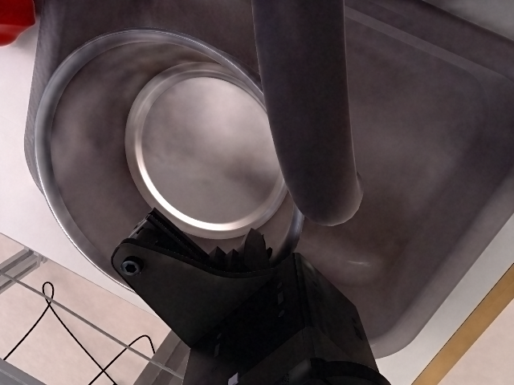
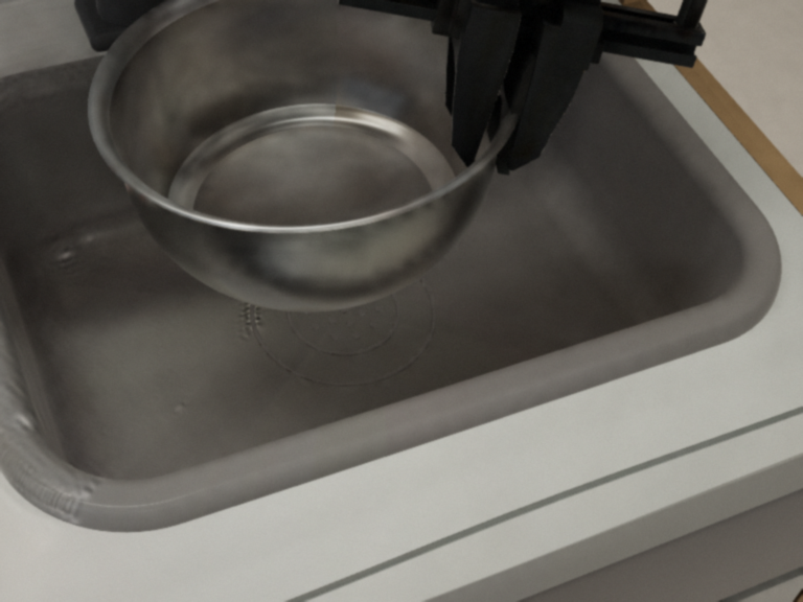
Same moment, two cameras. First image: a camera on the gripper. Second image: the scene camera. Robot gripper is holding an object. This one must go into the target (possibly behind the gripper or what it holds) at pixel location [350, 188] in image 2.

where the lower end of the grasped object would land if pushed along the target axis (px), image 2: (315, 217)
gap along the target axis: 3.5 mm
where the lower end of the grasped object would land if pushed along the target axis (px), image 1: (211, 151)
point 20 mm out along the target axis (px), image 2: (353, 142)
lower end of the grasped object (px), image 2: (315, 209)
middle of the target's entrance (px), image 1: (242, 151)
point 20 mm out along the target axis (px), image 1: (229, 163)
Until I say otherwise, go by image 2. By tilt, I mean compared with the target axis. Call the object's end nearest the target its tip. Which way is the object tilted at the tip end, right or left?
Right
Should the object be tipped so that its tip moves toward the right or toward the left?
Its tip should move toward the left.
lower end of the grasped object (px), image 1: (208, 153)
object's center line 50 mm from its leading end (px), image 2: (307, 81)
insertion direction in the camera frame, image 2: [-0.07, 0.63, 0.77]
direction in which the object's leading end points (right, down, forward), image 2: [-0.01, 0.65, 0.76]
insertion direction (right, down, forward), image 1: [0.27, -0.36, 0.89]
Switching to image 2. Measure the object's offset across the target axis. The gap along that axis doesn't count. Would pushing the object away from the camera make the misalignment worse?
No
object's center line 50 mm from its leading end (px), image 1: (157, 182)
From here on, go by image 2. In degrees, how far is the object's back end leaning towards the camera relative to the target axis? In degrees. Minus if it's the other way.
-1
